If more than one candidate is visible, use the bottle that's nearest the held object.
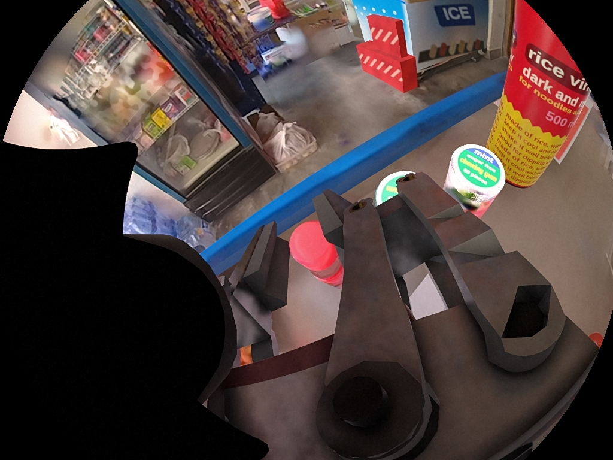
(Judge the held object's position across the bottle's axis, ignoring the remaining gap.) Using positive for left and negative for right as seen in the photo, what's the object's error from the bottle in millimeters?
-2.4 mm
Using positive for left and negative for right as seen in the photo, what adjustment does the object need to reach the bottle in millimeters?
+2.4 mm
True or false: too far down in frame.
False
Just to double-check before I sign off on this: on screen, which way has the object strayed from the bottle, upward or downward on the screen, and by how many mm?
Upward, 2.7 mm
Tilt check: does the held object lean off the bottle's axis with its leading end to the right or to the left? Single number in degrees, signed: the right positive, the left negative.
-2
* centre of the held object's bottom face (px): (318, 249)
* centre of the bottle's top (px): (316, 255)
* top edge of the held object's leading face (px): (318, 230)
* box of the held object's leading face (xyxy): [298, 230, 339, 270]
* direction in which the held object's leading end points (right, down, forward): [0.33, 0.37, 0.87]
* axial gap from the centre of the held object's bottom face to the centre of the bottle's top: 3.1 mm
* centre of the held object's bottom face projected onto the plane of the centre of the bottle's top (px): (319, 251)
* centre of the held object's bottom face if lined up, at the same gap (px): (315, 254)
